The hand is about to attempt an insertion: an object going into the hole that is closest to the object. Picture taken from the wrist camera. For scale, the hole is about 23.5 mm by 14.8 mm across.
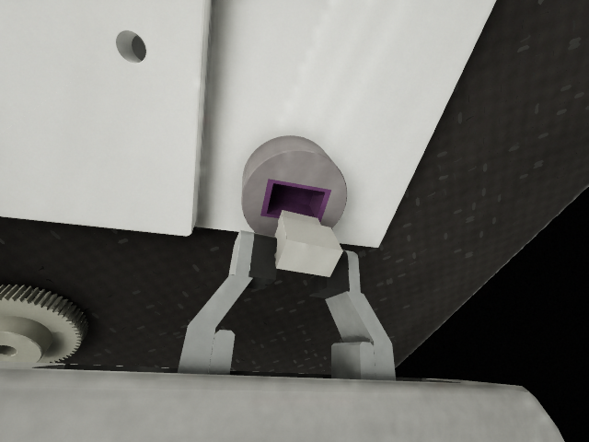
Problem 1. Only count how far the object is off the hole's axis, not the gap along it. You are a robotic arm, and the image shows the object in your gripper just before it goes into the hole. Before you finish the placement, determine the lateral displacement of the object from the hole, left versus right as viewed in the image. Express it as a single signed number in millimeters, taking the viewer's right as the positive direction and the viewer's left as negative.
-2 mm

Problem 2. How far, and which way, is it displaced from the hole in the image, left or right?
2 mm left

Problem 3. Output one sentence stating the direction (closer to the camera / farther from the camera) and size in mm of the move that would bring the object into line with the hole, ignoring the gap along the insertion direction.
Move it 5 mm closer to the camera.

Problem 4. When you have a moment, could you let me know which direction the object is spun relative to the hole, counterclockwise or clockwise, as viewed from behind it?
Clockwise

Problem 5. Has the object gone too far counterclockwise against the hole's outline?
No

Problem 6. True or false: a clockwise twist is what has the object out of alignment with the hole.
True
